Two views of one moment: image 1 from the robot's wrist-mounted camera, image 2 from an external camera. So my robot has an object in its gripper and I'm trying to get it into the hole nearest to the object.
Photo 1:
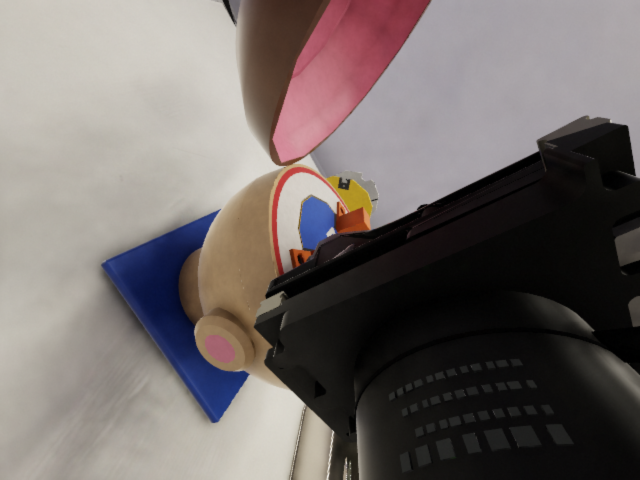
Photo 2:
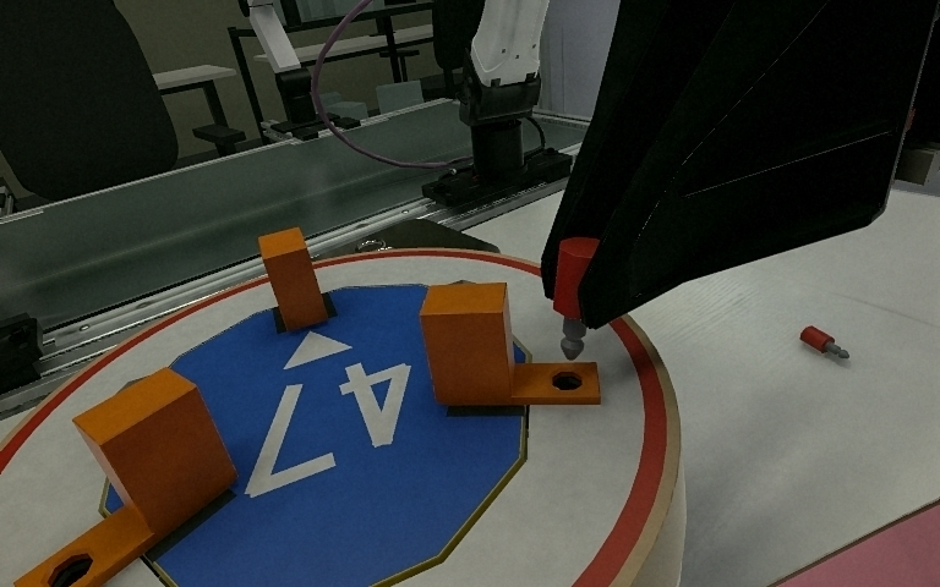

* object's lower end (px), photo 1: [307, 261]
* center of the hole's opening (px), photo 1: [301, 259]
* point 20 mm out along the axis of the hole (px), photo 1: [327, 250]
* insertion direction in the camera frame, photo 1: [-0.85, 0.32, 0.42]
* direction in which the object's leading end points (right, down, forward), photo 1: [-0.78, 0.28, 0.56]
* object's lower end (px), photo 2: [570, 358]
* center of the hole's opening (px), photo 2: [567, 378]
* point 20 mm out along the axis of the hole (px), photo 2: [564, 313]
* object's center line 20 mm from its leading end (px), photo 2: [580, 290]
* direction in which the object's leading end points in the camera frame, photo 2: [-0.03, 0.88, 0.47]
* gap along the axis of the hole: 4 mm
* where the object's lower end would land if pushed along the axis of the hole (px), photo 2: [571, 372]
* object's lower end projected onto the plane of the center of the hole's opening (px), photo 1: [301, 263]

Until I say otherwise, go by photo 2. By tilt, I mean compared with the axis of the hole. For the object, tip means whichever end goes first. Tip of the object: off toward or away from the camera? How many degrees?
Toward, 3.0°

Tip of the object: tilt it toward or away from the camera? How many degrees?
Away, 3.0°

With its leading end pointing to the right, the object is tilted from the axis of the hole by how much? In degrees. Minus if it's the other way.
-8.4

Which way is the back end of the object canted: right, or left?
It's canted right.

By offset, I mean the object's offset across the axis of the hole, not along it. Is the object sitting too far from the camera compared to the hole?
Yes

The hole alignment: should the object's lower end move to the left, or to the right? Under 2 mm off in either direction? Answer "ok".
ok

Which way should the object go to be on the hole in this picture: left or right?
left
